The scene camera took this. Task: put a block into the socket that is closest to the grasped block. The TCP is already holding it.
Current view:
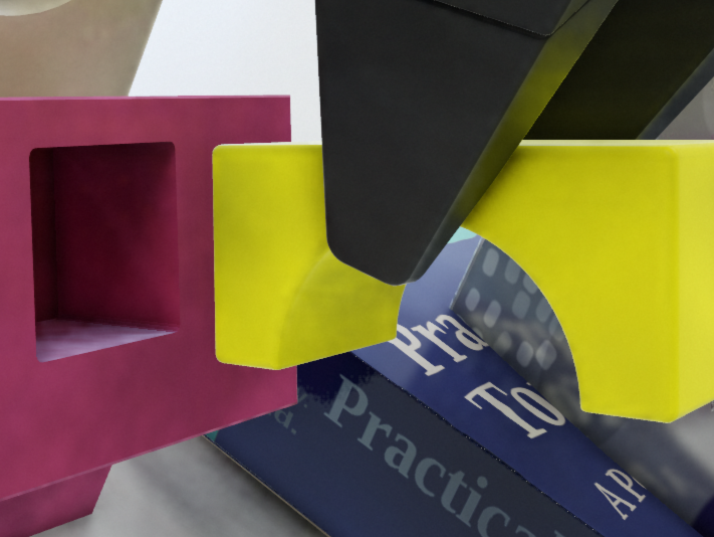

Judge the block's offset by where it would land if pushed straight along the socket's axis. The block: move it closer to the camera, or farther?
Closer
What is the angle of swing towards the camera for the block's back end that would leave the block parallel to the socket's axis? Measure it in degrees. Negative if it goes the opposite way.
0
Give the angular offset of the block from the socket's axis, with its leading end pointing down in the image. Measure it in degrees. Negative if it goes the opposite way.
-1
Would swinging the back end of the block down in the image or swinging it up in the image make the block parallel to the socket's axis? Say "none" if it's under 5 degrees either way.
none
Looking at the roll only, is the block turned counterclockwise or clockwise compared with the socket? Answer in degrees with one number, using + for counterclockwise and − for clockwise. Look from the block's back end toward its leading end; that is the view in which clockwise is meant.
-1
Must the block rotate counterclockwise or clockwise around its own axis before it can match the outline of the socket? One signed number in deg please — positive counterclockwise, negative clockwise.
+1
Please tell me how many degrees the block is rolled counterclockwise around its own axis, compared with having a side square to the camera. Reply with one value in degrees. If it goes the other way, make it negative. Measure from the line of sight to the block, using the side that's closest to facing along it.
+7
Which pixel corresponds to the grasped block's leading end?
(277, 245)
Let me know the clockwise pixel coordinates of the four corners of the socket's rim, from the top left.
(28, 148), (175, 141), (180, 331), (35, 364)
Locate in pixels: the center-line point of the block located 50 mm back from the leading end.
(633, 268)
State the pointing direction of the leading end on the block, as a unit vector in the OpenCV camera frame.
[-0.77, -0.02, 0.63]
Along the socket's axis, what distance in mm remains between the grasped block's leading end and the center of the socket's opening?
27 mm
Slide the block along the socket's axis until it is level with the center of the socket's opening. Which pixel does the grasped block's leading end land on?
(132, 237)
